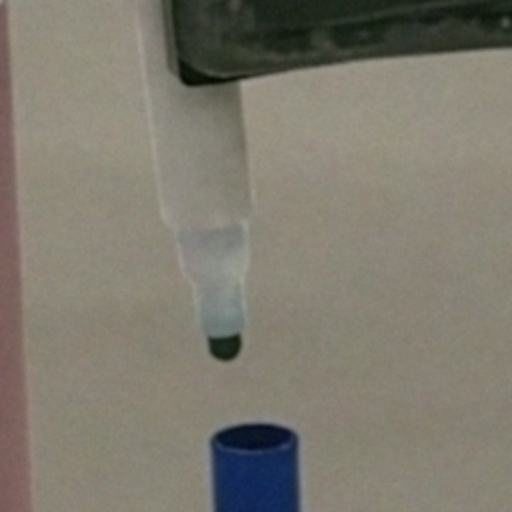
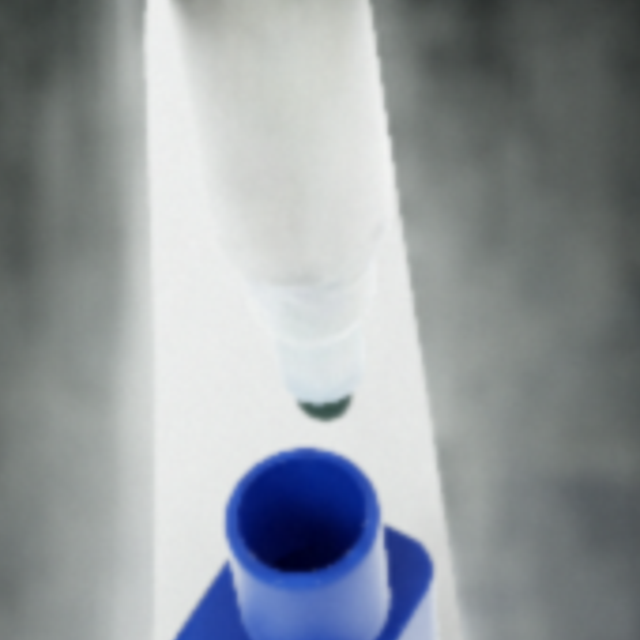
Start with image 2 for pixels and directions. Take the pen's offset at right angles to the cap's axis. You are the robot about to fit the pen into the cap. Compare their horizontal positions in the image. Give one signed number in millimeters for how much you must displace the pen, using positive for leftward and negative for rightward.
+2.2 mm
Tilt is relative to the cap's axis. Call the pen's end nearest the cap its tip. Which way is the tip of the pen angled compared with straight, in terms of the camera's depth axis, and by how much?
Toward the camera, 5°
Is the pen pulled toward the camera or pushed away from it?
pushed
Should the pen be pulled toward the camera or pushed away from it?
pulled
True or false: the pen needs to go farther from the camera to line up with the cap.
False
